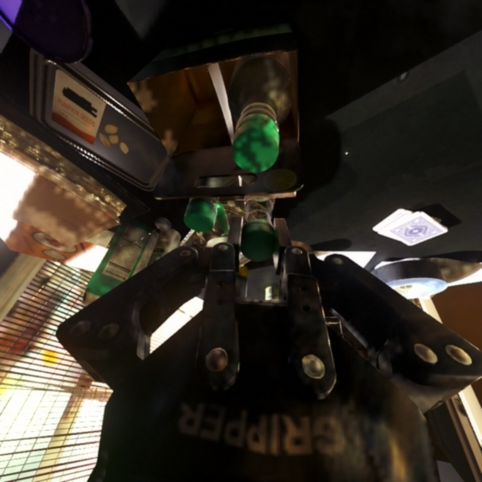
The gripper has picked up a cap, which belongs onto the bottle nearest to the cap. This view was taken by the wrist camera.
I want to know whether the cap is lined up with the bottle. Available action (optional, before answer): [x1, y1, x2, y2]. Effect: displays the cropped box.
[200, 190, 300, 290]
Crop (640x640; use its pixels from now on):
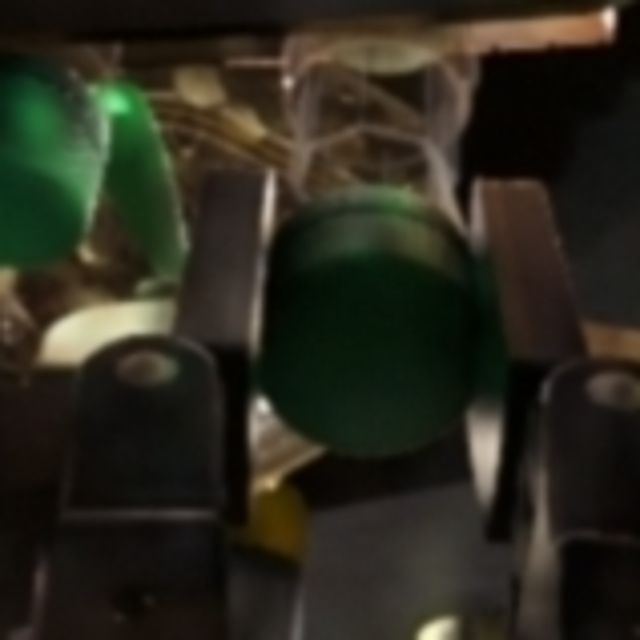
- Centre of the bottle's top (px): x=370, y=182
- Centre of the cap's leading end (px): x=367, y=282
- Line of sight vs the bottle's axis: 50°
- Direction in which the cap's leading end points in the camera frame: [0.06, -0.51, 0.86]
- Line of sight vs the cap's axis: 29°
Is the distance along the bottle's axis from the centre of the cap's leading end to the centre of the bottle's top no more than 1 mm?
No
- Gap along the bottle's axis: 15.3 mm
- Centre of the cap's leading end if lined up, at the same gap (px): x=364, y=282
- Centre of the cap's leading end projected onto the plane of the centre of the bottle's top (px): x=373, y=182
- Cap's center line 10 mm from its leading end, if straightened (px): x=363, y=355
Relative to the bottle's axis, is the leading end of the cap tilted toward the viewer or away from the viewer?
Away
